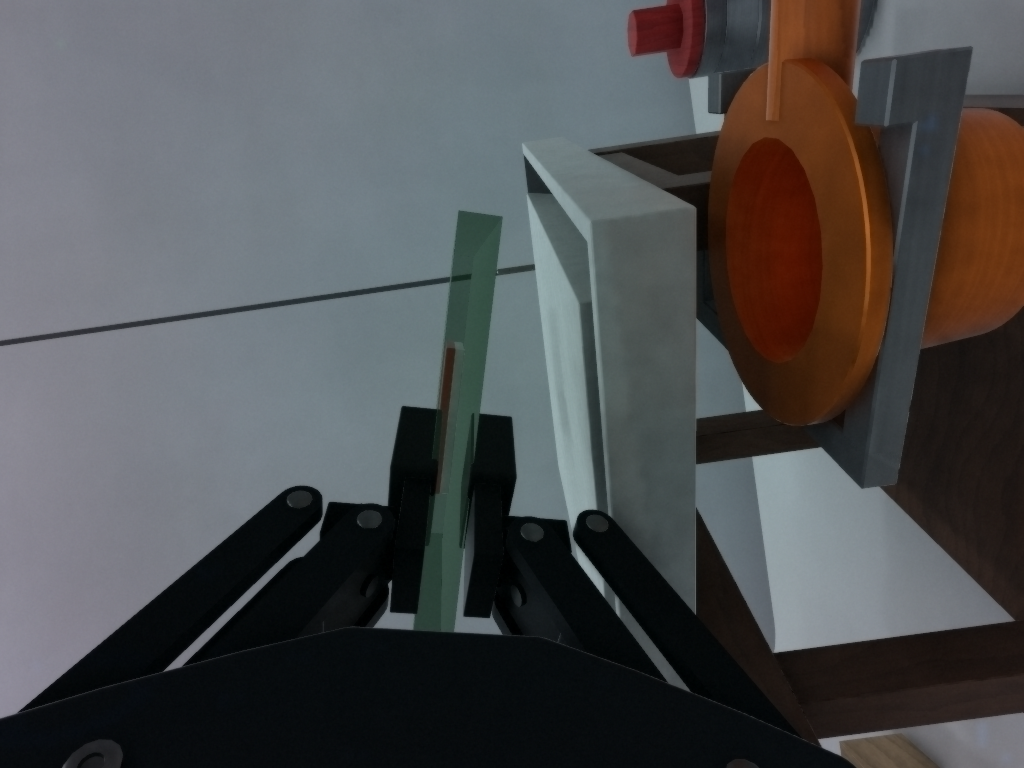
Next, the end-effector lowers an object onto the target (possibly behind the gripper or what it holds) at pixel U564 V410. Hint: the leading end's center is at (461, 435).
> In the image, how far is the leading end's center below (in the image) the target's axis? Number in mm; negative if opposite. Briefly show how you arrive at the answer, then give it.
Leading end at (461, 435), target at (564, 410)
Gap along the axis ≈ 28.0 mm
Pushed straight on, it lands at (573, 420)
Its miss has a component of 11.1 px down in the image
Scale that way ≈ 3.71 px/mm
Offset = 11.1 / 3.71 = 3.0 mm
=> 3.0
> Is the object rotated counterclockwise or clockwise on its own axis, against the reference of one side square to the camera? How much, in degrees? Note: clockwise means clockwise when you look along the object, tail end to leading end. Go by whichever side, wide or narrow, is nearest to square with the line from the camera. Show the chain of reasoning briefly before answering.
Across its leading end, its midline runs from (441, 612) to (483, 243)
Square to the camera, that would run from (441, 630) to (480, 251)
So it's rolled about 13° clockwise
=> 13° clockwise
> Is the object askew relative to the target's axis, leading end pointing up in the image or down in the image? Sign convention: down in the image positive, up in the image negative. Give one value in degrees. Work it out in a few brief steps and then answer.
Leading end at (461, 435)
10 mm back along its center line: (420, 431)
If it were straight, that would be at (421, 441)
The difference has a component of 9.4 px up in the image
At about 4.05 px/mm, that's 9.4 / 4.05 = 2.3 mm
Its tail end leans asin(2.3 / 10) = 13° that way, so its leading end points down in the image
=> 13
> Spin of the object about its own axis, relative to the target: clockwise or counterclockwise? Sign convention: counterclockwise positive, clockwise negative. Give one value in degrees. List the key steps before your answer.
Across its leading end, its midline runs from (441, 612) to (483, 243)
Matched to the target, that would run from (442, 579) to (486, 248)
So it's rolled about 17° counterclockwise
=> 17
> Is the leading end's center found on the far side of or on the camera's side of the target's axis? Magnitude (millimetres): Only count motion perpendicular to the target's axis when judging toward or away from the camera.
Hard to tell from this view: probably between 42.0 mm to the camera's side and 24.0 mm to the camera's side. I'd look again from closer, or from another side.
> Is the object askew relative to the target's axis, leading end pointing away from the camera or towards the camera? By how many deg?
9° away
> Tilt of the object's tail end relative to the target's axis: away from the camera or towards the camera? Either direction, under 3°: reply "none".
towards
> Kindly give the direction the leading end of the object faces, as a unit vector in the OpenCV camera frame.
[0.99, 0.11, 0.12]
